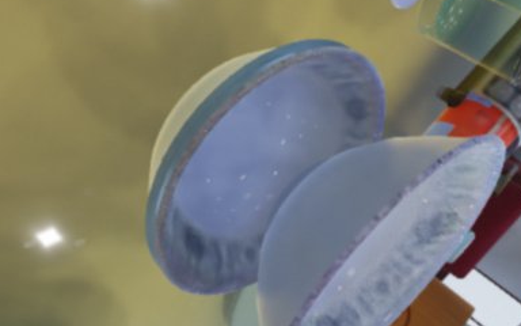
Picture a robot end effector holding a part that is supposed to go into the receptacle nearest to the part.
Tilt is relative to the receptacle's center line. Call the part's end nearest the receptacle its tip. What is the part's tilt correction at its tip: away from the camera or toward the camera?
The tip needs 6° toward the camera.

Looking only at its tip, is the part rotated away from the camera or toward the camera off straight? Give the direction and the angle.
Away from the camera, 6°

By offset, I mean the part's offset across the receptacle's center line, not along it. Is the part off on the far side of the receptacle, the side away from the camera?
Yes
